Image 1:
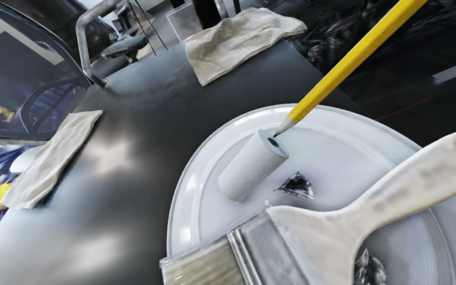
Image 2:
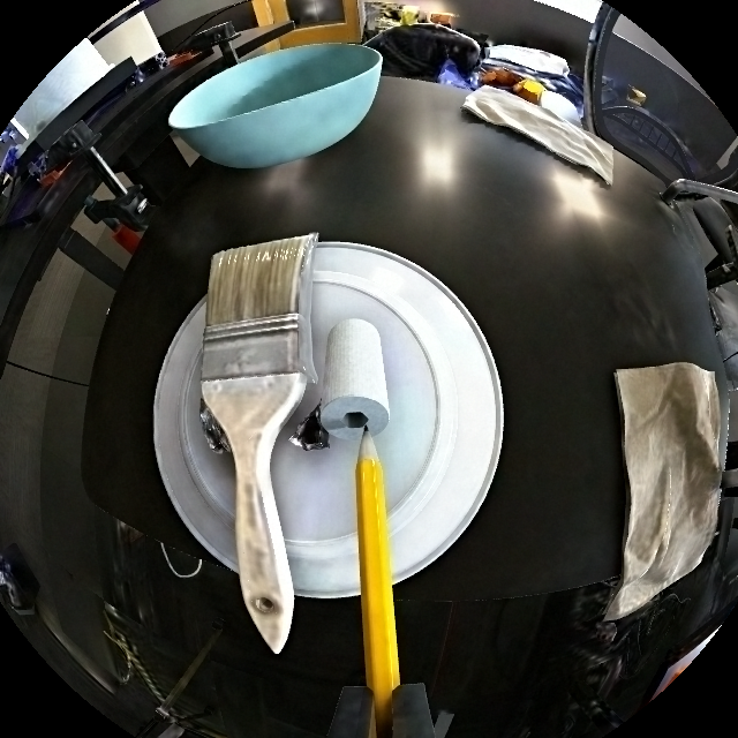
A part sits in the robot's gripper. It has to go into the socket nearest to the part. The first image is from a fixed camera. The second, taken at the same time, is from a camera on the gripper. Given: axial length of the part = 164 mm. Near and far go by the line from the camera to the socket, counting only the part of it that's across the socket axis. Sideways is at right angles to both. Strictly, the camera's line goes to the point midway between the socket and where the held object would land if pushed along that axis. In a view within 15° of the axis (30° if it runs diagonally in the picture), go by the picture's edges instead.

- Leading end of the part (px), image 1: (273, 137)
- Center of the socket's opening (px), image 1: (273, 142)
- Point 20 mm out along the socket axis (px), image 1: (302, 112)
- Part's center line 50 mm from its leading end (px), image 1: (360, 52)
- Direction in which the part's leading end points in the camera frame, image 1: [-0.59, 0.69, 0.41]
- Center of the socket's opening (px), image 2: (354, 420)
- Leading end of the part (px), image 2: (365, 425)
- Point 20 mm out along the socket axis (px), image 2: (356, 477)
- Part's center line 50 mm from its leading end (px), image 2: (376, 594)
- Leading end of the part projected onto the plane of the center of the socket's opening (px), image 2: (365, 423)
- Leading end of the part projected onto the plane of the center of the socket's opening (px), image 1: (272, 138)
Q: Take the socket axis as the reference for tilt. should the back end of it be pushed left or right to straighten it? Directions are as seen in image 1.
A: left
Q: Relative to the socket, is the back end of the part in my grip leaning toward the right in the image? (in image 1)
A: Yes
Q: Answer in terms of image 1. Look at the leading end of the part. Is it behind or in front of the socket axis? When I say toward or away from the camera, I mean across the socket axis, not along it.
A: Behind
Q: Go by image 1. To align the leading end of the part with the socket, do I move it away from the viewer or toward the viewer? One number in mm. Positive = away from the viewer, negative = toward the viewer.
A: -3
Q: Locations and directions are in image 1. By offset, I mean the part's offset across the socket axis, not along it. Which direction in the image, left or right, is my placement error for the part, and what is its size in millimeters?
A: Left, 2 mm
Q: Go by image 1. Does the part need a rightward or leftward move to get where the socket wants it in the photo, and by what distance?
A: Rightward, 2 mm
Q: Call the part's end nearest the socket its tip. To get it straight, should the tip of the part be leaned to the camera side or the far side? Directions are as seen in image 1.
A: Lean it 5° to the far side.
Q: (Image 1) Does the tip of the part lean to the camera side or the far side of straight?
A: It leans to the camera side, by 5°.
